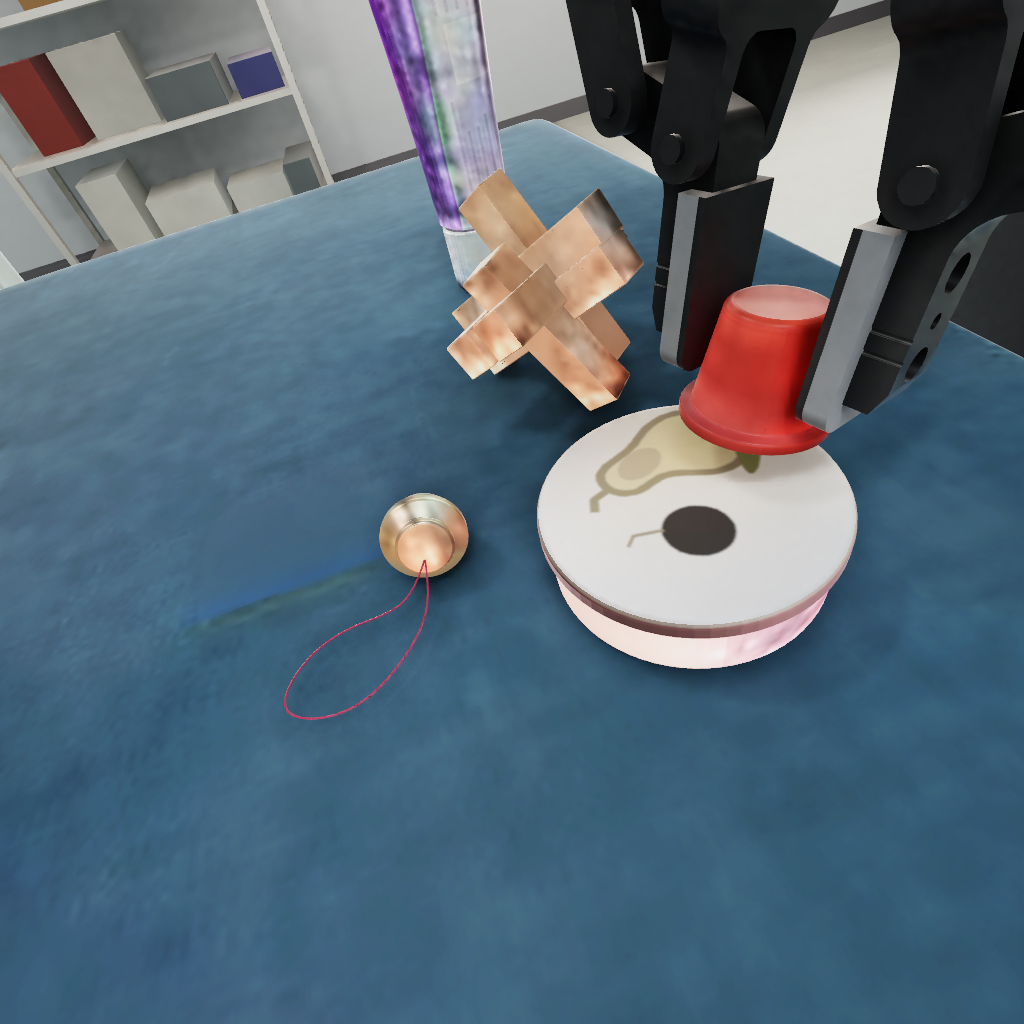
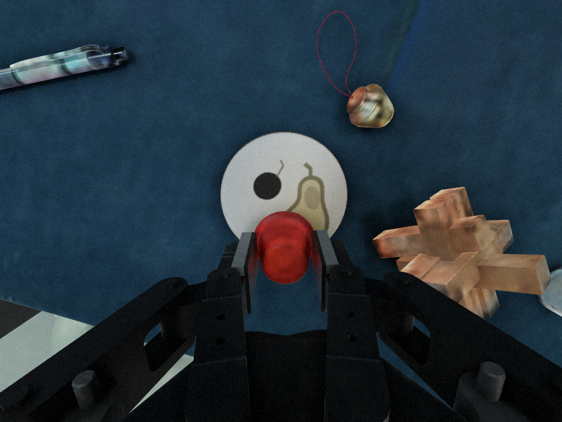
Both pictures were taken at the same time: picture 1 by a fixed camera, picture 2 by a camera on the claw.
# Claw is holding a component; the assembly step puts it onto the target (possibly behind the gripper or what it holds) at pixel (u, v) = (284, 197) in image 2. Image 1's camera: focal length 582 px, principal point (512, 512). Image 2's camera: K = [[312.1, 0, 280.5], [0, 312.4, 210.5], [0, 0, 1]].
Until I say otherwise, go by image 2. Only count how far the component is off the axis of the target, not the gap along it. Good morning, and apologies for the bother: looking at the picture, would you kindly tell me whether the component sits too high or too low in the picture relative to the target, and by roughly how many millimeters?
Too low, by 22 mm

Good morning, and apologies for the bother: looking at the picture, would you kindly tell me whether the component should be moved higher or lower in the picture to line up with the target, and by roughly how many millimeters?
Higher, by 22 mm

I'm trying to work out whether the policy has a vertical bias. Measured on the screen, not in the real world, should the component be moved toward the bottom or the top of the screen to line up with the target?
Top

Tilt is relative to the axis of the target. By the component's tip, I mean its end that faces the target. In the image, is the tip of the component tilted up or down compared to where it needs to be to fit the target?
up
